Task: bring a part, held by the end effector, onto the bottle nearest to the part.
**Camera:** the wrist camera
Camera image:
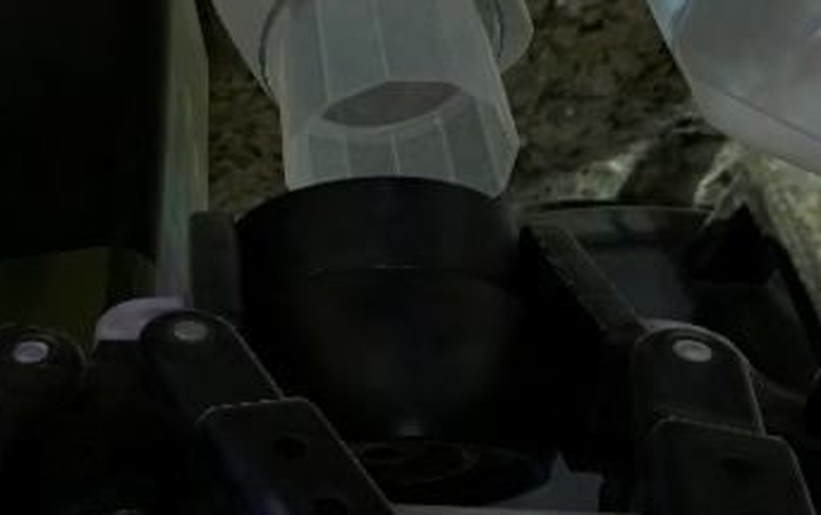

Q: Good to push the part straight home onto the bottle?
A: Not yet. Tilt the part's back end 4° to the right and 16° nearer to the camera, pivoting on its leading end. Shift the part 7.7 mm to the right and 4.2 mm further from the camera. Then push it straight on.

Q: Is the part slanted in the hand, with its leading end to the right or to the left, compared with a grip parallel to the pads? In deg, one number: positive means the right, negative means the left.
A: -1
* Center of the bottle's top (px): (400, 164)
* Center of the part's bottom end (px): (366, 246)
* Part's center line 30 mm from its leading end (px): (379, 423)
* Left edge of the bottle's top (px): (286, 183)
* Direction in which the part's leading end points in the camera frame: [0.02, -0.90, 0.44]
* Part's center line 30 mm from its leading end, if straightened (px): (387, 398)
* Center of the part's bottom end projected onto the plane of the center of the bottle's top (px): (353, 155)
